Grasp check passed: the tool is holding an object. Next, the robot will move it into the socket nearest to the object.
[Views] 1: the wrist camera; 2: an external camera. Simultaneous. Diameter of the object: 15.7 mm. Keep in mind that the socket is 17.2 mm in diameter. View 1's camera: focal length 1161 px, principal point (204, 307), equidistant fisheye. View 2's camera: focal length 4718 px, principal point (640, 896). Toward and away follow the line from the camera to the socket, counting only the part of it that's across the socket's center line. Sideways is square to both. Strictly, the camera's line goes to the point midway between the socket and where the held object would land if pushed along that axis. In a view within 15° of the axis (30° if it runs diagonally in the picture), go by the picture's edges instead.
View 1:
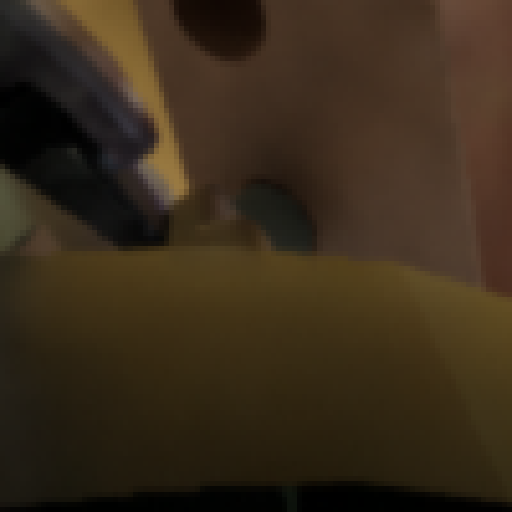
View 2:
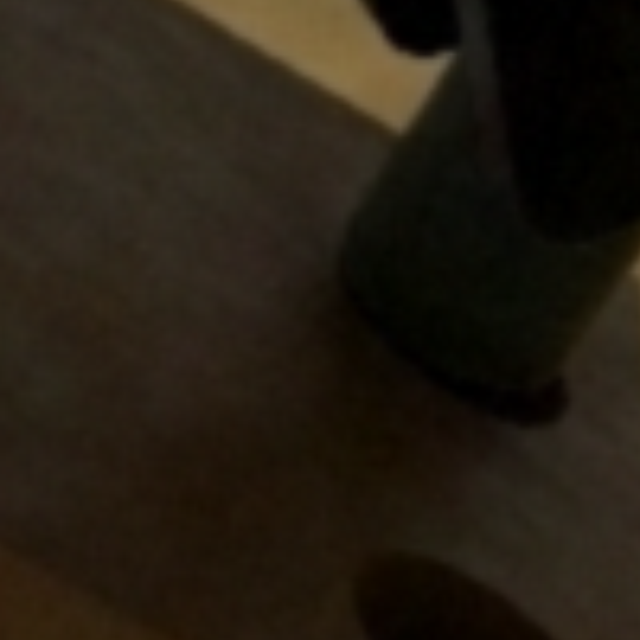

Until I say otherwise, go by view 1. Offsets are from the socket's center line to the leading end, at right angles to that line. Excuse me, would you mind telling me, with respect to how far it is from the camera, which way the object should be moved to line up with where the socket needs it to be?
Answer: Farther from the camera
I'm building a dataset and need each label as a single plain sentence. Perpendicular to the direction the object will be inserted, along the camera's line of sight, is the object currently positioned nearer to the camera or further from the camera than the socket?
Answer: It is positioned nearer to the camera.
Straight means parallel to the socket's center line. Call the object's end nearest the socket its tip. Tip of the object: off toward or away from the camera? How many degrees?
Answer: Away, 5°
